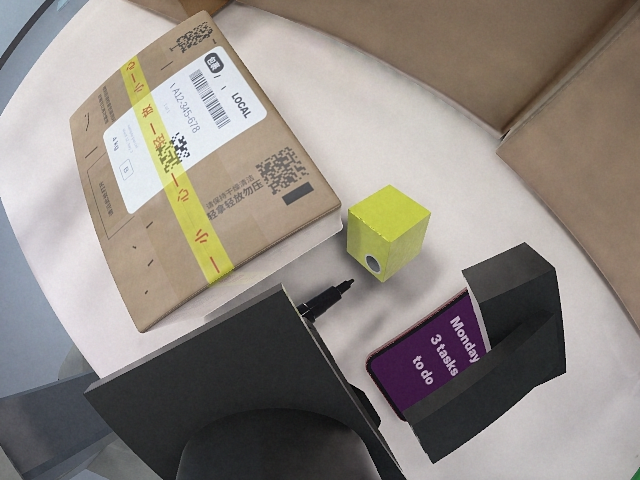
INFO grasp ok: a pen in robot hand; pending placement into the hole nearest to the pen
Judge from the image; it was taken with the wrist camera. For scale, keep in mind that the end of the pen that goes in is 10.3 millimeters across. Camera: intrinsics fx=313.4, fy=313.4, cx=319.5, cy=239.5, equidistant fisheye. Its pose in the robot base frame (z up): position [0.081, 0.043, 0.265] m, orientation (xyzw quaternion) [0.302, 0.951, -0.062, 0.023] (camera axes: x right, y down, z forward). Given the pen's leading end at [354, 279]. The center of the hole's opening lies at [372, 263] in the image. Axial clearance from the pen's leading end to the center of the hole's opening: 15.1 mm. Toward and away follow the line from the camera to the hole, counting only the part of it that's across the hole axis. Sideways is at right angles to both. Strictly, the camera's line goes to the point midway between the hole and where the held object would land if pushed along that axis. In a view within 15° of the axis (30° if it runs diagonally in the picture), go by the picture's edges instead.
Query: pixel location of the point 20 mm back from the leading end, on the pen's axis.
[330, 297]
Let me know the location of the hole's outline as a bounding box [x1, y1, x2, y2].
[366, 255, 379, 272]
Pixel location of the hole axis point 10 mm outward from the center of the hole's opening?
[361, 272]
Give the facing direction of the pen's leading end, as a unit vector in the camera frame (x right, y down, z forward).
[0.78, -0.50, 0.38]
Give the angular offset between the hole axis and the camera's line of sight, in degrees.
62 degrees
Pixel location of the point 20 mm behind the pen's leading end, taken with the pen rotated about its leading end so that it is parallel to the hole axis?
[329, 296]
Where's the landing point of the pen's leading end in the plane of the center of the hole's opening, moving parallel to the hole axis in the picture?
[371, 266]
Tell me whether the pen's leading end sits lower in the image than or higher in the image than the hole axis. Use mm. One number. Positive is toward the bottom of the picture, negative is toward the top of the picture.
+0.8
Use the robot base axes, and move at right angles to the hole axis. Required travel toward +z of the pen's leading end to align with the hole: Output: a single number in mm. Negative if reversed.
+3.6
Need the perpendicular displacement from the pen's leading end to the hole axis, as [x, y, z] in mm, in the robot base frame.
[-1.6, -1.0, 3.6]
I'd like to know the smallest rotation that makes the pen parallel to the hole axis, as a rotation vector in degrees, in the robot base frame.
[0, 0, -1]
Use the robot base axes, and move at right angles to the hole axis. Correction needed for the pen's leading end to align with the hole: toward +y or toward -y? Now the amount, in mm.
-y, 1.0 mm
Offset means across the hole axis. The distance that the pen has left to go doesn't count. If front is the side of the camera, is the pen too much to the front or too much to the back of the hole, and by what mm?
Too much to the back, 4.0 mm.
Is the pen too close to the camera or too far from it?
Too far
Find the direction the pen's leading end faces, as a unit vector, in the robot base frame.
[-0.92, -0.01, -0.39]
